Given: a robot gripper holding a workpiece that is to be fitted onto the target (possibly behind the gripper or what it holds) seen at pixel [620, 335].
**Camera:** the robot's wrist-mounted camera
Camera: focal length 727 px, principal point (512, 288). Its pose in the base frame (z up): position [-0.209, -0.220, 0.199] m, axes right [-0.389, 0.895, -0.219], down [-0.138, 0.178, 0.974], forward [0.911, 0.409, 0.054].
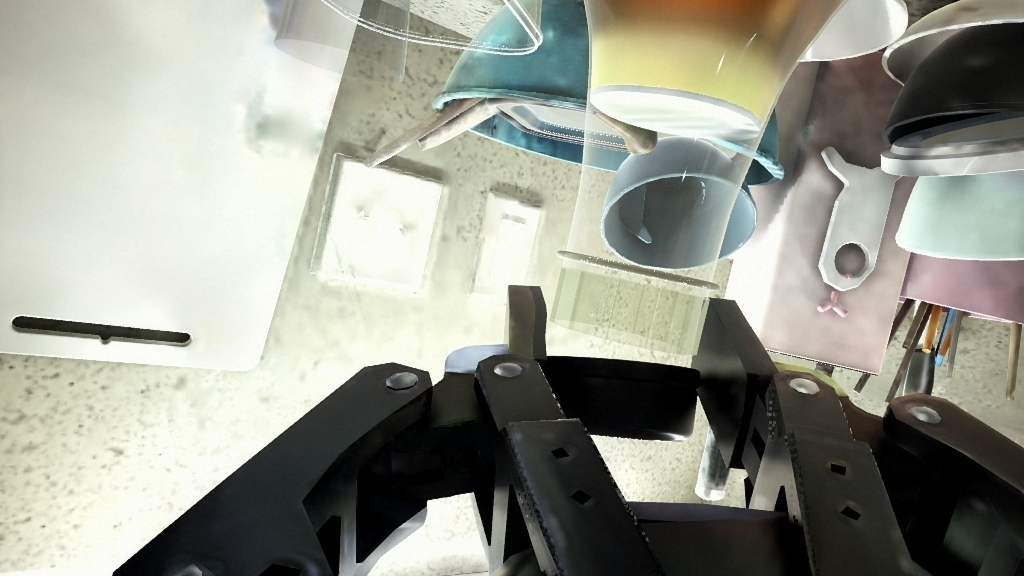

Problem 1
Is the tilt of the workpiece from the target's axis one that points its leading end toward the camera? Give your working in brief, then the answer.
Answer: Leading end at (613, 364)
10 mm back along its center line: (610, 407)
If it were straight, that would be at (603, 406)
The difference has a component of 1.5 px toward the camera
At about 0.79 px/mm, that's 1.5 / 0.79 = 1.9 mm
Its rear end leans asin(1.9 / 10) = 11° that way, so its leading end points away from the camera
Answer: No
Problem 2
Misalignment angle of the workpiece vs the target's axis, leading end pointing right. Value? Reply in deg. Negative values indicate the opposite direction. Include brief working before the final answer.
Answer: Leading end at (613, 364)
10 mm back along its center line: (610, 407)
If it were straight, that would be at (603, 406)
The difference has a component of 6.9 px right
At about 4.36 px/mm, that's 6.9 / 4.36 = 1.6 mm
Its rear end leans asin(1.6 / 10) = 9° that way, so its leading end points left
Answer: -9
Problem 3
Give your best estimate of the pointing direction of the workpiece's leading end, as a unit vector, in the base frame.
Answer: [0.24, -0.03, -0.97]
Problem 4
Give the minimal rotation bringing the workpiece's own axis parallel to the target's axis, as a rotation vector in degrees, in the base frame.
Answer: [2, 14, 0]
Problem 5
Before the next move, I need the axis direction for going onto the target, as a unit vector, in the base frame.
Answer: [0.00, 0.00, -1.00]
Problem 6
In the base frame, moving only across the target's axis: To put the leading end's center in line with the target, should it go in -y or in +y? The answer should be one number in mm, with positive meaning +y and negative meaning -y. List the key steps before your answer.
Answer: Move right ≈ 0.0 mm, along [-0.55, 0.84, 0.00]
Move away from the camera ≈ 0.3 mm, along [0.84, 0.55, 0.00]
y: 0.0 × 0.84 + 0.3 × 0.55 = 0.2 mm
Answer: 0.2
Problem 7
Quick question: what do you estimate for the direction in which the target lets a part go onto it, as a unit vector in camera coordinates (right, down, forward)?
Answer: [0.22, -0.97, -0.05]
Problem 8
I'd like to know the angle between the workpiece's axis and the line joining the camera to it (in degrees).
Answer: 86
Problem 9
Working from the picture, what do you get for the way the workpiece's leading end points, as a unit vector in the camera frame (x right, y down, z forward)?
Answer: [0.09, -0.98, 0.16]
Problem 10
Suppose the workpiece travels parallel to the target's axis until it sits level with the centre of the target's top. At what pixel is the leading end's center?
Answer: (620, 335)
